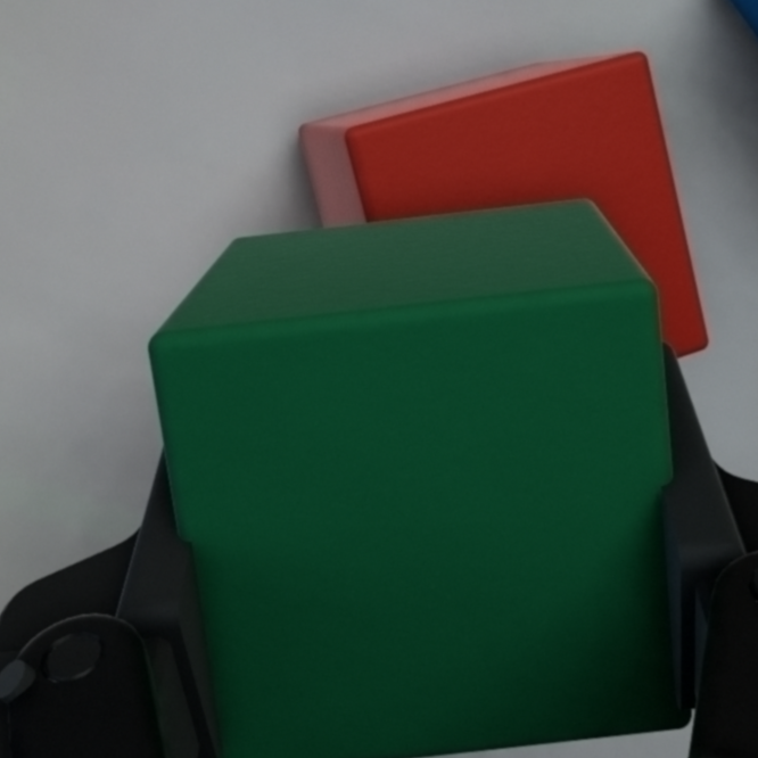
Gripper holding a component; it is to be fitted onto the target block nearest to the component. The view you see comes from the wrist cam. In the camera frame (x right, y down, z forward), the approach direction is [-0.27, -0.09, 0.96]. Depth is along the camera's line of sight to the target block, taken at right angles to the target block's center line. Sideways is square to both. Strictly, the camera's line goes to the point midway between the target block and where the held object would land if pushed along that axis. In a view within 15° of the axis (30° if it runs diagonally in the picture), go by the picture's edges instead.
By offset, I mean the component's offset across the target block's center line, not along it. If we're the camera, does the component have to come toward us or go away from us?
away from us

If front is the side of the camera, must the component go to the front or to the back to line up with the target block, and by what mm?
To the back, 8.7 mm.

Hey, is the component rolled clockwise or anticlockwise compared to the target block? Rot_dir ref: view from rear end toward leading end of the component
clockwise

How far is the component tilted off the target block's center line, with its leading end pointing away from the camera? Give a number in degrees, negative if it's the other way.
10

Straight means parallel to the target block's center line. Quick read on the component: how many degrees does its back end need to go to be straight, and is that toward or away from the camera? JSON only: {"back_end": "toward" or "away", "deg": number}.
{"back_end": "away", "deg": 10}

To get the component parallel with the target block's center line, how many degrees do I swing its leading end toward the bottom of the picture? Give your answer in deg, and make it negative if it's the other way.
12

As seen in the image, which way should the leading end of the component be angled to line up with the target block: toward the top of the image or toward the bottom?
bottom

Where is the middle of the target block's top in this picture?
(539, 245)

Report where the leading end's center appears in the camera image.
(431, 385)

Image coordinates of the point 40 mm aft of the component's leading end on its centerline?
(429, 502)

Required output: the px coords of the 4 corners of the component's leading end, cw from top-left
(229, 236), (593, 195), (623, 526), (278, 564)

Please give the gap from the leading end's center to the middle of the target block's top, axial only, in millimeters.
11.9 mm

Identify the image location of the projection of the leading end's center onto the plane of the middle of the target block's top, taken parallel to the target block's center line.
(411, 367)
